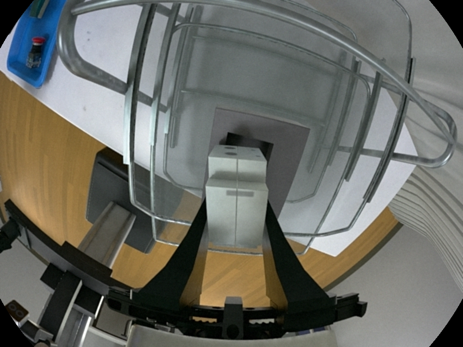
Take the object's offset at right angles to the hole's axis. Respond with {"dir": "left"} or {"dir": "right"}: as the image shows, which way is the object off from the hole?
{"dir": "left"}

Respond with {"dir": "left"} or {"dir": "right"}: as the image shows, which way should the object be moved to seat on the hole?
{"dir": "right"}

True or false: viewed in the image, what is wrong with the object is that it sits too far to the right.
False

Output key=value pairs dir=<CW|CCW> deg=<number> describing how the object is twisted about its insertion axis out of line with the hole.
dir=CCW deg=10

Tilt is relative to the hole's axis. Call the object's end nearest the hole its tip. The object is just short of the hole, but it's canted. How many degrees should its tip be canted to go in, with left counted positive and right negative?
+4°

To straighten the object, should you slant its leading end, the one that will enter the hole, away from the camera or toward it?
toward

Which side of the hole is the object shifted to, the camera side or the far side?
The far side, 2 mm.

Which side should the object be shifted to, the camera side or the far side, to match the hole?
The camera side, 2 mm.

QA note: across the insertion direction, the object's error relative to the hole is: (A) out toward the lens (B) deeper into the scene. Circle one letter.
B
